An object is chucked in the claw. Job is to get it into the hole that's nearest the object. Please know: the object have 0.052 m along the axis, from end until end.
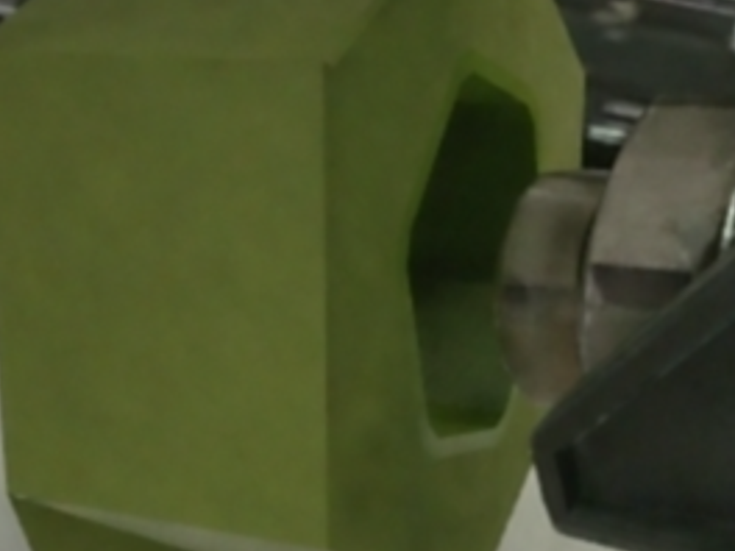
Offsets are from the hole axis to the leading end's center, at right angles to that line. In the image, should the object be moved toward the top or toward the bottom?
Top
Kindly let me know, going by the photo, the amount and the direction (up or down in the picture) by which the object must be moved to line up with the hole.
Up, 2 mm
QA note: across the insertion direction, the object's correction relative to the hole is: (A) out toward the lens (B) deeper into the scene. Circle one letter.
B
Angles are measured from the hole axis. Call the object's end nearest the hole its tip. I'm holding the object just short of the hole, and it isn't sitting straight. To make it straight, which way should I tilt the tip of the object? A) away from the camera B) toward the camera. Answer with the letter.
B
